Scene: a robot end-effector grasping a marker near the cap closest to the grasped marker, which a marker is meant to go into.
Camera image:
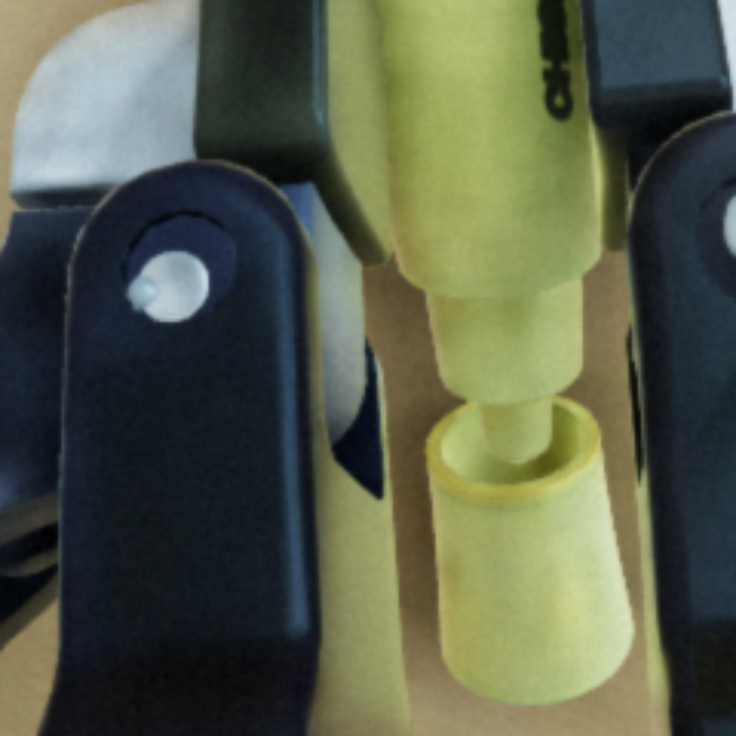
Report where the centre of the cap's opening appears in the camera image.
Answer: [512, 440]
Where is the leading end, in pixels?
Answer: [520, 464]
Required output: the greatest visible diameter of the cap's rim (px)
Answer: 143 px
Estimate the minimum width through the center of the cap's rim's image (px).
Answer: 84 px
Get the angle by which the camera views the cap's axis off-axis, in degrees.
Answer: 54 degrees
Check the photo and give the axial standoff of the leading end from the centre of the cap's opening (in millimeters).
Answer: 3 mm
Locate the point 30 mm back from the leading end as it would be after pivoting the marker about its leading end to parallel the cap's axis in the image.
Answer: [479, 132]
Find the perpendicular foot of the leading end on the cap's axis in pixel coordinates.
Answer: [509, 416]
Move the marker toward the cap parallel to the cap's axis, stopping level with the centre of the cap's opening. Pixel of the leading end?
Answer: [523, 488]
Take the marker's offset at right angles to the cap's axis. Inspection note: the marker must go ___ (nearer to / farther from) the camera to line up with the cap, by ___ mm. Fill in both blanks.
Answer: Farther from, 7 mm
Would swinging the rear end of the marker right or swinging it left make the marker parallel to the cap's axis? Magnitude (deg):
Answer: Left, 1 degree
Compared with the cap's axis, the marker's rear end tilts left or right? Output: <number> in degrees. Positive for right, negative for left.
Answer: +1
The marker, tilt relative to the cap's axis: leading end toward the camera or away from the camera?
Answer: Toward
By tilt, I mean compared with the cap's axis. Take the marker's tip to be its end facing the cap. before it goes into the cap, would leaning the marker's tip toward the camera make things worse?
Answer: yes
